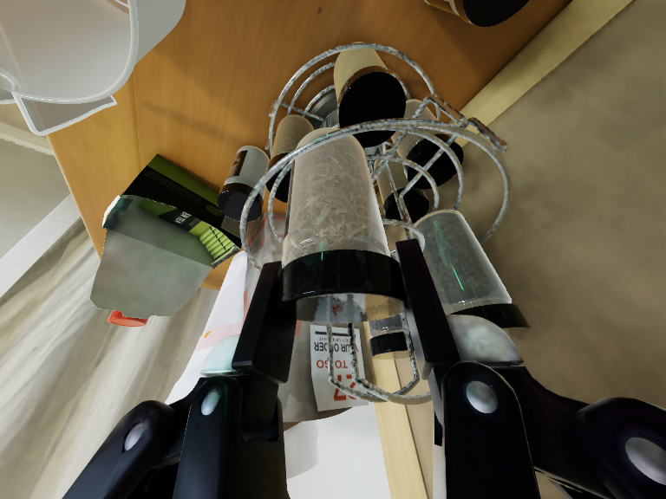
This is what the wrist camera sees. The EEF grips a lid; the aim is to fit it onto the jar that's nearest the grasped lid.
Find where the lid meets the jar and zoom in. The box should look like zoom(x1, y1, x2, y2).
zoom(220, 140, 440, 360)
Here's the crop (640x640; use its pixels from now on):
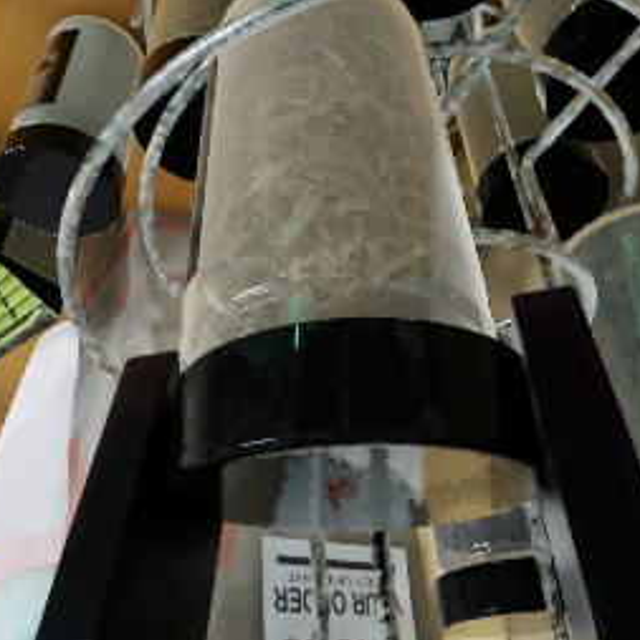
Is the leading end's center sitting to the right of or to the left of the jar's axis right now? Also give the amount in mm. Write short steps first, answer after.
Leading end at (353, 400), jar at (339, 377)
Gap along the axis ≈ 3.5 mm
Pushed straight on, it lands at (351, 377)
Its miss has a component of 12.3 px to the right
Scale that way ≈ 7.46 px/mm
Offset = 12.3 / 7.46 = 1.6 mm
Answer: Right, 1.6 mm
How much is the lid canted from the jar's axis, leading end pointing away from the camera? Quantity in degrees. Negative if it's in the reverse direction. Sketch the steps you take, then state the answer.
Leading end at (353, 400)
10 mm back along its center line: (357, 476)
If it were straight, that would be at (360, 474)
The difference has a component of 2.9 px further from the camera
At about 2.95 px/mm, that's 2.9 / 2.95 = 1.0 mm
Its rear end leans asin(1.0 / 10) = 6° that way, so its leading end points nearer to the camera
Answer: -6
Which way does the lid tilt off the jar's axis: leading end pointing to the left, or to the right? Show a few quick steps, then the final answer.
Leading end at (353, 400)
10 mm back along its center line: (357, 476)
If it were straight, that would be at (360, 474)
The difference has a component of 3.3 px to the left
At about 8.21 px/mm, that's 3.3 / 8.21 = 0.4 mm
Its rear end leans asin(0.4 / 10) = 2° that way, so its leading end points to the right
Answer: Right
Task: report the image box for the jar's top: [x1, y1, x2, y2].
[179, 280, 497, 441]
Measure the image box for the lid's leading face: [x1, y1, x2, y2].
[176, 315, 533, 451]
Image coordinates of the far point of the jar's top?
(345, 441)
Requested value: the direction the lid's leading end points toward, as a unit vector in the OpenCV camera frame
[-0.02, -0.87, 0.49]
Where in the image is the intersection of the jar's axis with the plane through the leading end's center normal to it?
(341, 401)
